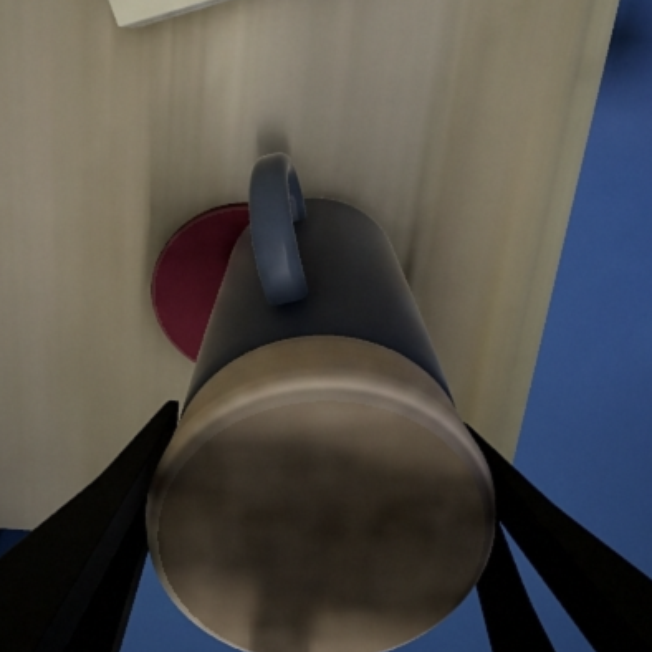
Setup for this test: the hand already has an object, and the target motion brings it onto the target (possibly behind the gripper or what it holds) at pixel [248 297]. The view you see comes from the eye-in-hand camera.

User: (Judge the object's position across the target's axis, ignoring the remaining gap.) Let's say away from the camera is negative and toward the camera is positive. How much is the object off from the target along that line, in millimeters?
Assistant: +14.3 mm

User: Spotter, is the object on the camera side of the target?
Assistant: Yes

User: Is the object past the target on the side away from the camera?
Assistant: No

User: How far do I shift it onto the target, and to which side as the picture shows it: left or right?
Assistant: 29.9 mm to the left

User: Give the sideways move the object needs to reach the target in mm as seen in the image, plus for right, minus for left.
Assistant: -29.9 mm
